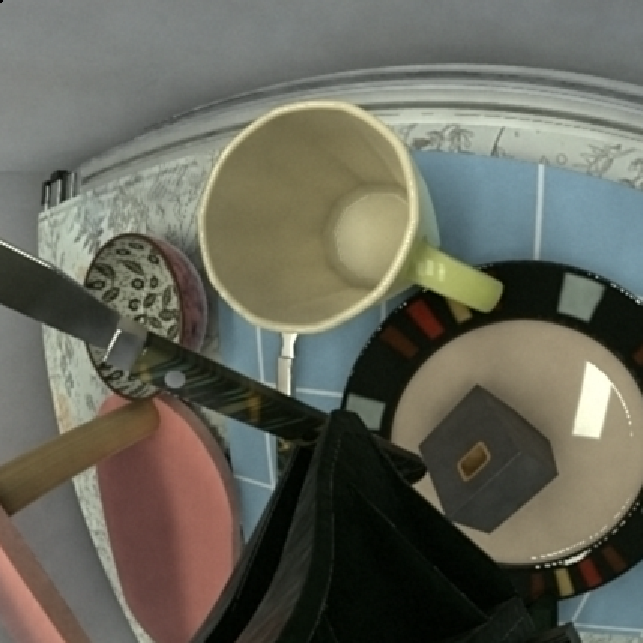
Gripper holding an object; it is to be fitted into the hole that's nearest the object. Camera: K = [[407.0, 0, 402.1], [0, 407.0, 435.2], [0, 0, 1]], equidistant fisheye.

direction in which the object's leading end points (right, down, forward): [0.62, 0.31, 0.72]
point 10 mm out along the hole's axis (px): (459, 454)
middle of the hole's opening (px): (473, 461)
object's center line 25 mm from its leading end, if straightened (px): (371, 452)
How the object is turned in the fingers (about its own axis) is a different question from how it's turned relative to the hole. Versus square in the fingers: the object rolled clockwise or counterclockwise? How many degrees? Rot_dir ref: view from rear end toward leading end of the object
8° counterclockwise
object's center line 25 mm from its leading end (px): (378, 456)
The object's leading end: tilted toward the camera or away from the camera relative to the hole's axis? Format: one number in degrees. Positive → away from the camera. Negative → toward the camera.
12
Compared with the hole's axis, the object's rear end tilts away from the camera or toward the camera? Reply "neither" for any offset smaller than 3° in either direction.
toward
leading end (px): (418, 473)
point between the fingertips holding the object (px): (308, 422)
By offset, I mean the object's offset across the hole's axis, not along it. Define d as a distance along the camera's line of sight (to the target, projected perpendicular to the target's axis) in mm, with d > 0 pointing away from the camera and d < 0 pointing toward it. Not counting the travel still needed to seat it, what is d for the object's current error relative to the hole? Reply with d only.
-4
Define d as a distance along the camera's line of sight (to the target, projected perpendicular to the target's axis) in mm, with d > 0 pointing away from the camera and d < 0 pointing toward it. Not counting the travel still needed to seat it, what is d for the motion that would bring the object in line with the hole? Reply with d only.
4
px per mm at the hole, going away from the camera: 1.5
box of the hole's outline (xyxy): [459, 443, 488, 479]
